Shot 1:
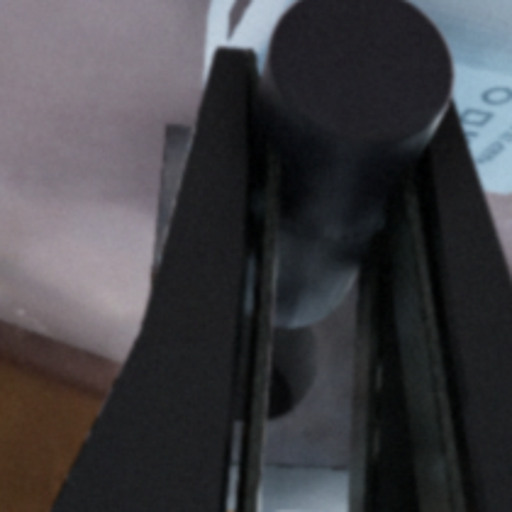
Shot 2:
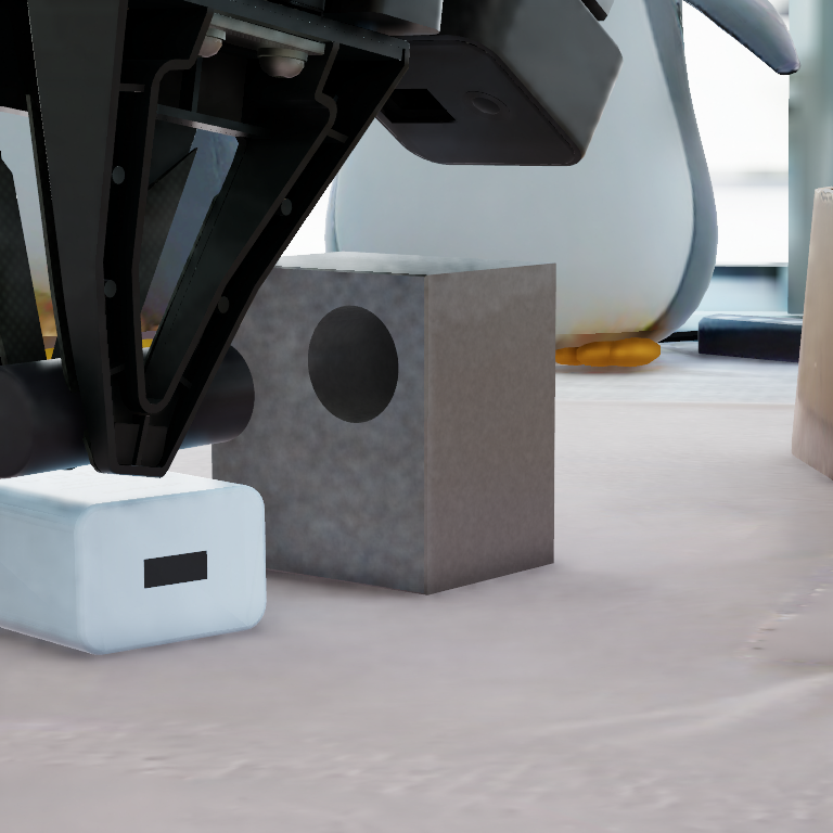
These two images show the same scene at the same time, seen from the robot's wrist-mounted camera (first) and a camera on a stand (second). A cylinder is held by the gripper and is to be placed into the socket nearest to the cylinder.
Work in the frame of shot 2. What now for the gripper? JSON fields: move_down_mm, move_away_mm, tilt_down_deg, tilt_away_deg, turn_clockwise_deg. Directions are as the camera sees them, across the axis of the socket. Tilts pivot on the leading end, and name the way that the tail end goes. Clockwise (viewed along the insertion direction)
{"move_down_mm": -1.4, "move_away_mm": -1.0, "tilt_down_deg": 0, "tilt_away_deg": -1, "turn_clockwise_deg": 0}
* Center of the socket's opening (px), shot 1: [251, 354]
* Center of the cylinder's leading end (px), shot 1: [285, 265]
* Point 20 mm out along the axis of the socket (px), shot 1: [266, 313]
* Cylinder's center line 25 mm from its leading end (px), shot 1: [316, 182]
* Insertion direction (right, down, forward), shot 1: [-0.18, 0.48, 0.86]
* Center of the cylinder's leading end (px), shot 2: [219, 390]
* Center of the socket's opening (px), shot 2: [352, 364]
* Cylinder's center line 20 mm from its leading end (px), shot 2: [135, 402]
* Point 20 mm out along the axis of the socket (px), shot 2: [279, 374]
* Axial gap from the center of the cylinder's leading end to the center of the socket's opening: 34.7 mm
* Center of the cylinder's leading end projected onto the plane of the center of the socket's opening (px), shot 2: [349, 372]
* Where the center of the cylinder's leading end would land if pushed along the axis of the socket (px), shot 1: [256, 345]
